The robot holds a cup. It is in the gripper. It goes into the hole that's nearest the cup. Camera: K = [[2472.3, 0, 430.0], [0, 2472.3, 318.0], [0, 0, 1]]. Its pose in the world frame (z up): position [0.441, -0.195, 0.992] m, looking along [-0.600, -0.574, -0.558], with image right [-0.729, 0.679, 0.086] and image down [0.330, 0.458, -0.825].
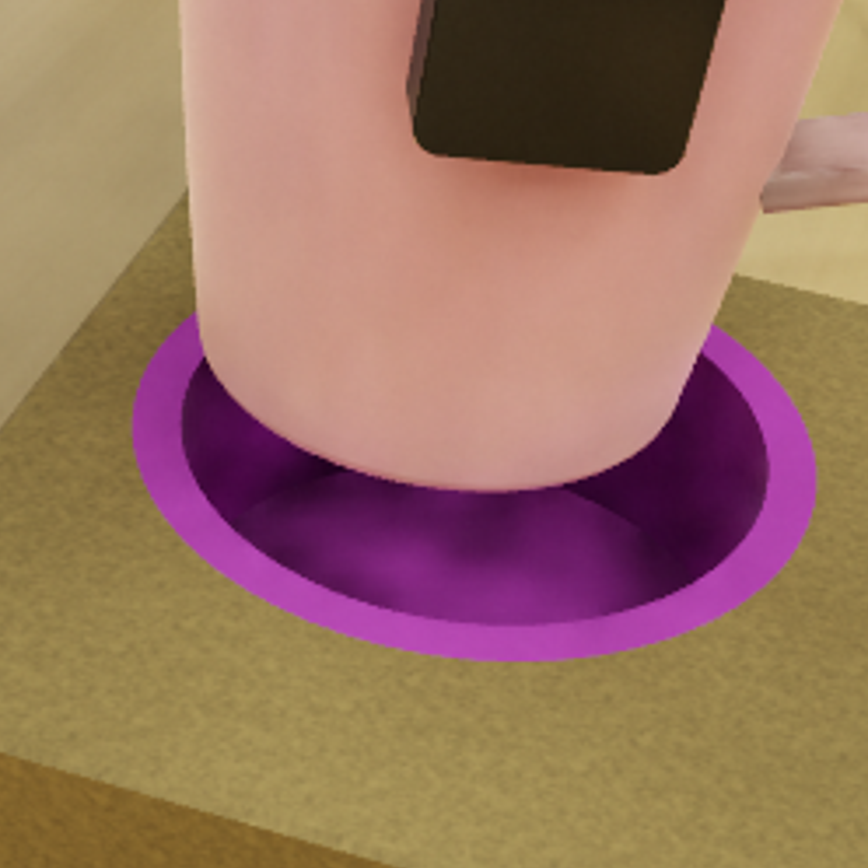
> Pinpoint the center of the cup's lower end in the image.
(437, 359)
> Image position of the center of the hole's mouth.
(475, 429)
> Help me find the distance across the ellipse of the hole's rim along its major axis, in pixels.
591
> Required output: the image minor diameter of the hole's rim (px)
351
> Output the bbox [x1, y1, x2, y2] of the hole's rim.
[181, 269, 767, 624]
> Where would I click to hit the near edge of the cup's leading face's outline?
(420, 495)
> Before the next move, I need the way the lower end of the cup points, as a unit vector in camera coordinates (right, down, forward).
[-0.14, 0.85, 0.51]
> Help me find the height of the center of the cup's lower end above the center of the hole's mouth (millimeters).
5.6
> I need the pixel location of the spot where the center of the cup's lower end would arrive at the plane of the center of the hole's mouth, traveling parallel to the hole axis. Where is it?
(432, 404)
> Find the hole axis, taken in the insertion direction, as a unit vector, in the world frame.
[0.00, 0.00, -1.00]
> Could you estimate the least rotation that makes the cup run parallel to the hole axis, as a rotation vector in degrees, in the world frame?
[0, 4, 0]
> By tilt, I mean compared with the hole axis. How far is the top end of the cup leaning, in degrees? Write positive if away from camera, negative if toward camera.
+3.0°
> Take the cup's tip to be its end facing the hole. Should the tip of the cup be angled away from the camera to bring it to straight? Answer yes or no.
yes
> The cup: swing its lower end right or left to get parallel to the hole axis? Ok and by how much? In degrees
3.1° right
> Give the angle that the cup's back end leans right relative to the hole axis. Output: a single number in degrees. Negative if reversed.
3.1
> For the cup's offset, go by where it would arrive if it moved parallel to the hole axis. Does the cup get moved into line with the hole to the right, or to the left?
right
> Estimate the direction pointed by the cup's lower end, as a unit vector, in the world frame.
[0.08, 0.00, -1.00]
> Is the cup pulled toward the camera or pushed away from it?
pushed
